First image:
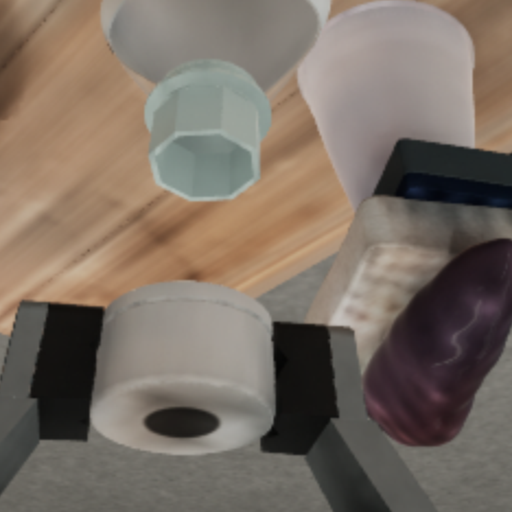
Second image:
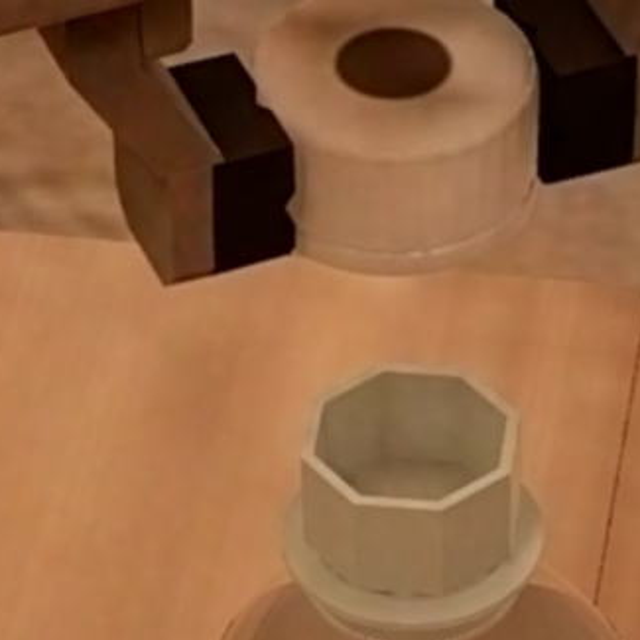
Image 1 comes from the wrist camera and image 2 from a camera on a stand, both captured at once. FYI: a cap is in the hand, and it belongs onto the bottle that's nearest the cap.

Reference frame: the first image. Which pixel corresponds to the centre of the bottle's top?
(205, 167)

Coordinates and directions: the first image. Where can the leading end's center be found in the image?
(187, 325)

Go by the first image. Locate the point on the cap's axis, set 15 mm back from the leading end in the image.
(182, 408)

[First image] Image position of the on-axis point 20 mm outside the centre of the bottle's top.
(200, 242)

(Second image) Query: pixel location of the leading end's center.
(393, 187)

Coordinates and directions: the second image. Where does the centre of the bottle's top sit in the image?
(410, 434)

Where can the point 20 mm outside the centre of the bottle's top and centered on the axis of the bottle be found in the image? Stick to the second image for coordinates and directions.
(408, 305)

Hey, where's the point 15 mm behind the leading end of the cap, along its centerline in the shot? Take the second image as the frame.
(393, 80)

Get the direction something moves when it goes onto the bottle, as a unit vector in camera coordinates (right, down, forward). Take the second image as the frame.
[0.04, 0.74, 0.68]

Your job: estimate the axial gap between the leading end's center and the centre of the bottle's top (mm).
38 mm

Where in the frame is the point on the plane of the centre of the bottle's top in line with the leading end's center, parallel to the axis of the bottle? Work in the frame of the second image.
(398, 439)

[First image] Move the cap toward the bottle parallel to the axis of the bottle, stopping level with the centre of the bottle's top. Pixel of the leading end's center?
(198, 166)

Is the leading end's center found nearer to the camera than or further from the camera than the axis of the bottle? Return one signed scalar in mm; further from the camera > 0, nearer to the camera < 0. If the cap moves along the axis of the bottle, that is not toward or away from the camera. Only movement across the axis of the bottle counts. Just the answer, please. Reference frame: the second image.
-1

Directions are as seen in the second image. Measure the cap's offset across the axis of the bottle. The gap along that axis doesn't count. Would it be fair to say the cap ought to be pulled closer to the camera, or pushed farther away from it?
pushed

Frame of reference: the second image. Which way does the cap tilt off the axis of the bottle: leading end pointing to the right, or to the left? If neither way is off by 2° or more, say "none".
none

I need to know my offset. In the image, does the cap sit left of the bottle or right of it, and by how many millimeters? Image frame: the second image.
Left of it, 1 mm

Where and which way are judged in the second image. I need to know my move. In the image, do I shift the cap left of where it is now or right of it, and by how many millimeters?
Right of it, 1 mm

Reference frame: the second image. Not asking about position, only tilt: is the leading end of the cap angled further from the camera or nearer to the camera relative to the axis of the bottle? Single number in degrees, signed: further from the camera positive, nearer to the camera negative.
-1
